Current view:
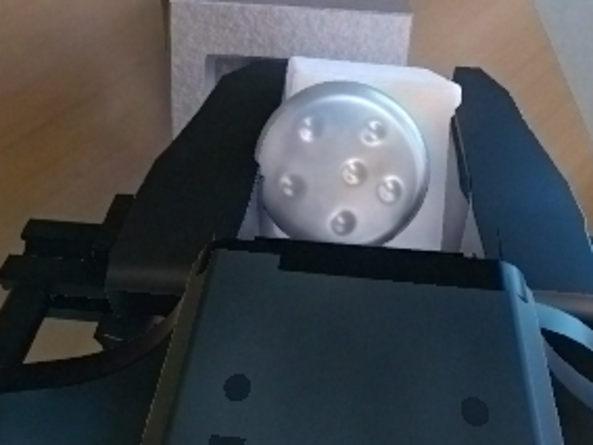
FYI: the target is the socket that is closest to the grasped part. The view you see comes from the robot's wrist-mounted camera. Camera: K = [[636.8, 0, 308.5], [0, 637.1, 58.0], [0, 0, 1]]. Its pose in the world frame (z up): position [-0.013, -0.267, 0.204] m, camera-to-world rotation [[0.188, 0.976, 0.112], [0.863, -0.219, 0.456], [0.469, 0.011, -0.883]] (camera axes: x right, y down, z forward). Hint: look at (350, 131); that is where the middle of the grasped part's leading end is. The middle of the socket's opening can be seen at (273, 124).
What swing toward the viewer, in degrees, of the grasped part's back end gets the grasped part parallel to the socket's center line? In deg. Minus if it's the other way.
-18
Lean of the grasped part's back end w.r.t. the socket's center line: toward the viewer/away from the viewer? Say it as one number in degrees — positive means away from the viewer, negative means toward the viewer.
-18
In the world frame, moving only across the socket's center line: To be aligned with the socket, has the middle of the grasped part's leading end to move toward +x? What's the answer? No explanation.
No
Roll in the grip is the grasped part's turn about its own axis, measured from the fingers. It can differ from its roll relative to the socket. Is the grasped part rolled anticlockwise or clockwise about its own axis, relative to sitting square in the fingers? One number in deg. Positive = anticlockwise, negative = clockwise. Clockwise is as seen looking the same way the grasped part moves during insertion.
-2
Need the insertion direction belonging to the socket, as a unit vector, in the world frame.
[-0.18, 0.54, -0.82]
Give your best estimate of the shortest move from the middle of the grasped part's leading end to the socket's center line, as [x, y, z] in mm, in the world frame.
[-2.2, -17.1, -10.8]
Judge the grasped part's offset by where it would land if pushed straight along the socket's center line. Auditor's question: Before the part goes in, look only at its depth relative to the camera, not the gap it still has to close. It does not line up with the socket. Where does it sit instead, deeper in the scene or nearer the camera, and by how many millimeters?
Nearer the camera, 4.0 mm
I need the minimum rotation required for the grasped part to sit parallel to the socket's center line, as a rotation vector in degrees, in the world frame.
[5, 15, 9]
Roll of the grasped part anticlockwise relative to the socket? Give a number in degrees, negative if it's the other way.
-2
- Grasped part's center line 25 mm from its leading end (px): (354, 144)
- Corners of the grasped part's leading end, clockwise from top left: (286, 55), (427, 68), (415, 207), (273, 193)
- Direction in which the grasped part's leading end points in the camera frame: [0.03, 0.00, 1.00]
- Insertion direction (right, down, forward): [0.05, -0.31, 0.95]
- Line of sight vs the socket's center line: 24 degrees
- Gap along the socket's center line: 7.7 mm
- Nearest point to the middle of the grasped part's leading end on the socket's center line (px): (269, 136)
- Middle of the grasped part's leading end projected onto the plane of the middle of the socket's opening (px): (350, 119)
